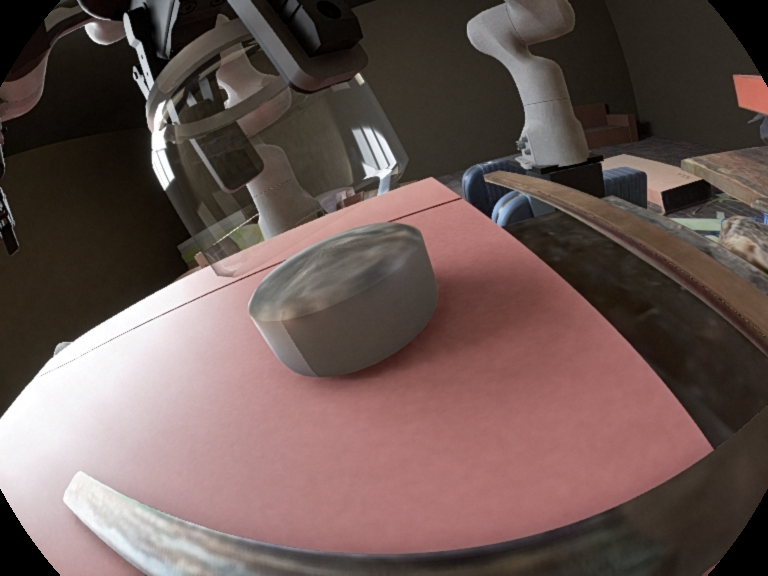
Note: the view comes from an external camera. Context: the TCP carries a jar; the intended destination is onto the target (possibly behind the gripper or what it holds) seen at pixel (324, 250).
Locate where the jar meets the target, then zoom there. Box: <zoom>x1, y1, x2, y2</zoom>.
<zoom>140, 0, 530, 390</zoom>
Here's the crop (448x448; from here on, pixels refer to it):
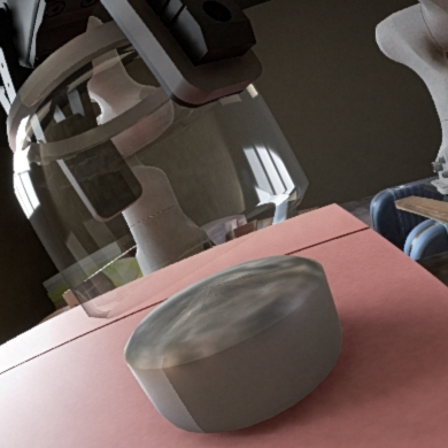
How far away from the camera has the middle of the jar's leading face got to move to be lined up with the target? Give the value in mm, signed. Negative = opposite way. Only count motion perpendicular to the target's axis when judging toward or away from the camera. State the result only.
1.5
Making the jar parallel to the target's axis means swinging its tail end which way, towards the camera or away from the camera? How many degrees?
3.7° towards
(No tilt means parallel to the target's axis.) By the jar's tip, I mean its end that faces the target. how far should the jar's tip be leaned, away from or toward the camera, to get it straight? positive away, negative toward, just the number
+3.7°
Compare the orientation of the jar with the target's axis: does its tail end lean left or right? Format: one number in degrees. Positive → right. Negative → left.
-6.9
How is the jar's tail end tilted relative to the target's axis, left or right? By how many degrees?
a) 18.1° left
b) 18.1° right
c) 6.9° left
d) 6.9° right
c
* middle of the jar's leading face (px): (200, 252)
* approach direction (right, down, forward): [0.34, 0.84, 0.43]
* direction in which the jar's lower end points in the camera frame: [0.46, 0.80, 0.39]
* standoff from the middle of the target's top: 11.9 mm
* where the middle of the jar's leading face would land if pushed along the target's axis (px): (216, 287)
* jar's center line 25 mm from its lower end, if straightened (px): (168, 177)
